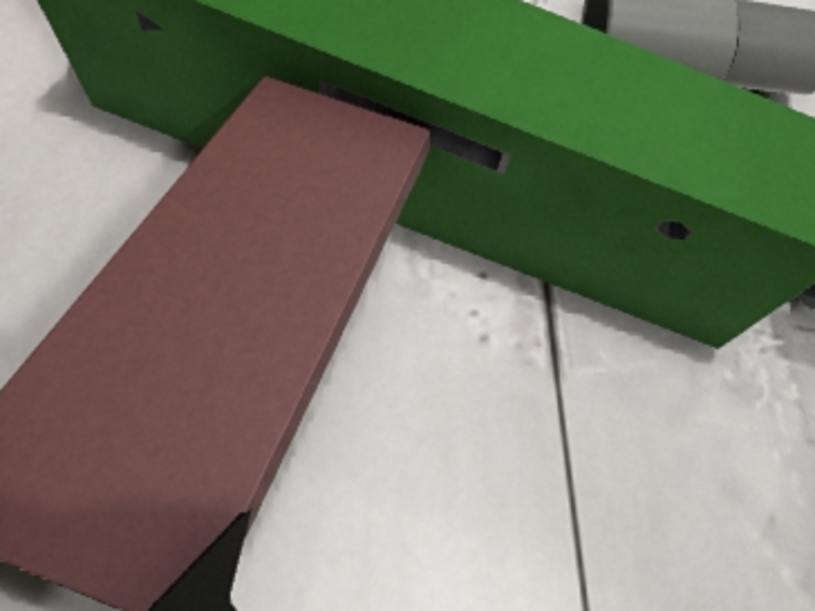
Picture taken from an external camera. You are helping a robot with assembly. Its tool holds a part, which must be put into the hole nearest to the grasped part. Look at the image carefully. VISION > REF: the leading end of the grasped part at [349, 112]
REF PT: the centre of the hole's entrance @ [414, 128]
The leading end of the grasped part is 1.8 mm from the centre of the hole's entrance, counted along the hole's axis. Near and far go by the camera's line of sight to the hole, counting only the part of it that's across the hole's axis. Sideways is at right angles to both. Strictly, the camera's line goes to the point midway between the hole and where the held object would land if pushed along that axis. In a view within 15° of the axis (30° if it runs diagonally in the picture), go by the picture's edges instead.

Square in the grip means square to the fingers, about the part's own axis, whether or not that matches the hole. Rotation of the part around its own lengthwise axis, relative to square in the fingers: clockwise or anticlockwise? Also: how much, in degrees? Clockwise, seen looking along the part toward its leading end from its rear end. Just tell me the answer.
Anticlockwise, 5°
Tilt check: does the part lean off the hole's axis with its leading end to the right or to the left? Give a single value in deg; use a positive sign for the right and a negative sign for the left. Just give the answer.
+1
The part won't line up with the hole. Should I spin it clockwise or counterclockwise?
Spin it 5° clockwise.
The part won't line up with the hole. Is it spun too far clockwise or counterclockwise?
It's spun 5° too far counterclockwise.
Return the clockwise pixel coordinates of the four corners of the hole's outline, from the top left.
[326, 83], [503, 152], [496, 171], [327, 104]
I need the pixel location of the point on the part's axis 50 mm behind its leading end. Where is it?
[204, 336]
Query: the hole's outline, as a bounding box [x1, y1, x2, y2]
[326, 83, 503, 171]
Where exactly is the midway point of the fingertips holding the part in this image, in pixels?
[125, 467]
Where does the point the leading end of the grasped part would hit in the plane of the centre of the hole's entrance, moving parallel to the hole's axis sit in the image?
[353, 105]
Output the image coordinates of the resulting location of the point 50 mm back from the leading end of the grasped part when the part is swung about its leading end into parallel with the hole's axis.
[206, 338]
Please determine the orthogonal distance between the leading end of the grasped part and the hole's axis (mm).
13.5 mm
